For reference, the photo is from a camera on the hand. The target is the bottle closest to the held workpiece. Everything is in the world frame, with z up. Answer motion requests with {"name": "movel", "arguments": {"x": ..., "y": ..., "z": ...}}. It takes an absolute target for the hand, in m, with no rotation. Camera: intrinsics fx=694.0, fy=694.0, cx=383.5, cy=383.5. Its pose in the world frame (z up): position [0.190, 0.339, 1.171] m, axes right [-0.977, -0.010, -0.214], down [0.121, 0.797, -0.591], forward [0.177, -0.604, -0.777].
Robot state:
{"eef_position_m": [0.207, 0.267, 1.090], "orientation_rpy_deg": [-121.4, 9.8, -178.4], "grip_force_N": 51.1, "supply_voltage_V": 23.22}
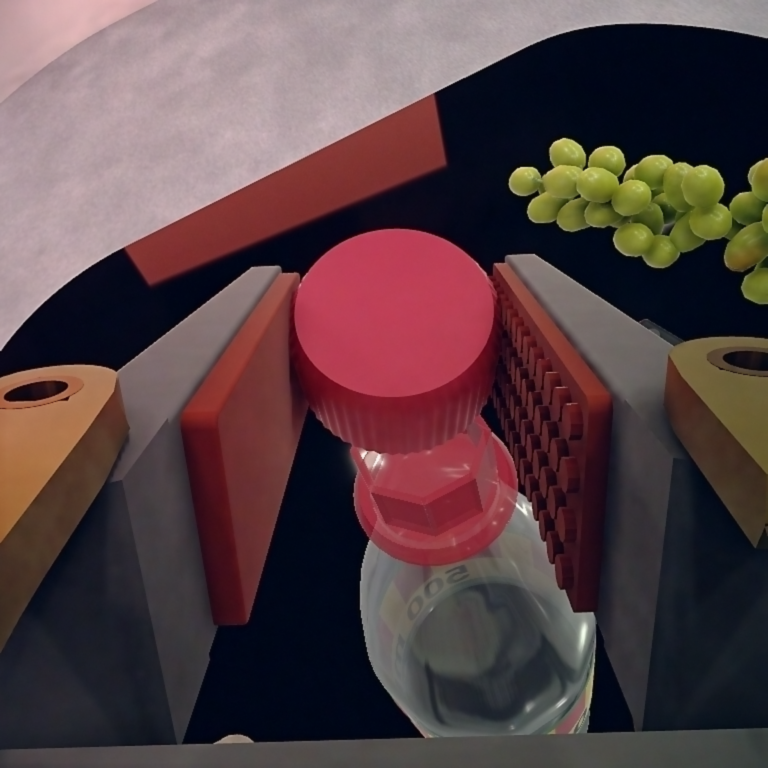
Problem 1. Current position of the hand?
[0.207, 0.267, 1.090]
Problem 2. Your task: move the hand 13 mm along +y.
{"name": "movel", "arguments": {"x": 0.207, "y": 0.280, "z": 1.090}}
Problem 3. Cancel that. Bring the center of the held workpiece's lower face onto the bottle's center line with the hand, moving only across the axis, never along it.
{"name": "movel", "arguments": {"x": 0.207, "y": 0.269, "z": 1.090}}
